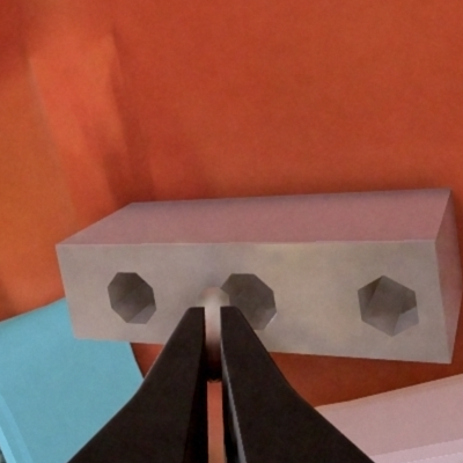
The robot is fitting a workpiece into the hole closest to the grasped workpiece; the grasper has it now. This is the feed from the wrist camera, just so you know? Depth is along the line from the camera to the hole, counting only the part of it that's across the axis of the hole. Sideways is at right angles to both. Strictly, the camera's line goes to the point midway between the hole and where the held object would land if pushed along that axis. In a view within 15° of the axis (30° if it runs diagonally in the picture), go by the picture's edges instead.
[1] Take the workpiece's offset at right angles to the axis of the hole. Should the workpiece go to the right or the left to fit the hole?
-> It should go to the right.
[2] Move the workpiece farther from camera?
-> No
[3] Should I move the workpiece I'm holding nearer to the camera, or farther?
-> I should move it nearer.
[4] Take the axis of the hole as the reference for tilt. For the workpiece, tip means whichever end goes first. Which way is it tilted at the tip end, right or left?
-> left
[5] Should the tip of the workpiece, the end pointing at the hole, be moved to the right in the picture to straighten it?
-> Yes
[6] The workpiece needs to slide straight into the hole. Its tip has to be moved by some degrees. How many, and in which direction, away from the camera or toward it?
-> 26 degrees, toward the camera.
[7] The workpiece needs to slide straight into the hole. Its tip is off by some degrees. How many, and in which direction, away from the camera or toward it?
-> 26 degrees, away from the camera.
